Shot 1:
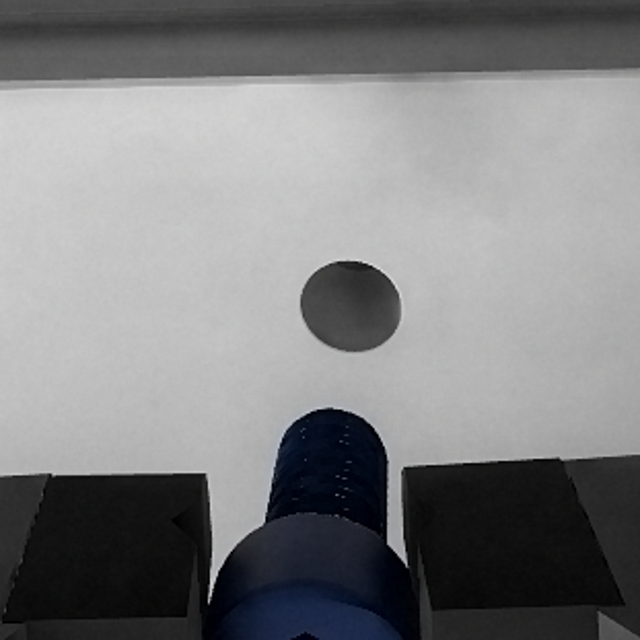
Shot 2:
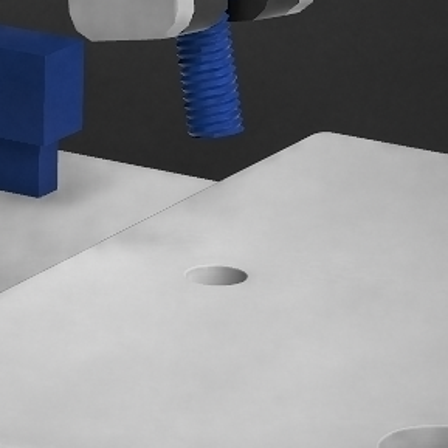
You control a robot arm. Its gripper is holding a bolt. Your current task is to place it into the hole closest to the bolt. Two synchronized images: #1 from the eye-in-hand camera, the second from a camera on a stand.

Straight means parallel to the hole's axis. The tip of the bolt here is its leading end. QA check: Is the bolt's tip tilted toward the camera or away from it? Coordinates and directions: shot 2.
The tip is tilted 7° toward the camera.
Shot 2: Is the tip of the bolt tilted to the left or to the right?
The tip is tilted to the right.
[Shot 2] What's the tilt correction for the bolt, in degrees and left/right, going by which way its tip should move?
10° left
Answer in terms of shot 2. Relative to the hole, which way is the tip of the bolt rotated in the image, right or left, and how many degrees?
Right, 10 degrees
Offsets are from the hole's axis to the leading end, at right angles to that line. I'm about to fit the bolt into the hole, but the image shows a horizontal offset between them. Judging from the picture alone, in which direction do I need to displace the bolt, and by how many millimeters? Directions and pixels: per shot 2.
Right, 0.7 mm.
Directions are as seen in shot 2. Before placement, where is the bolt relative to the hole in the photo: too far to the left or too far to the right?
It's too far to the left.
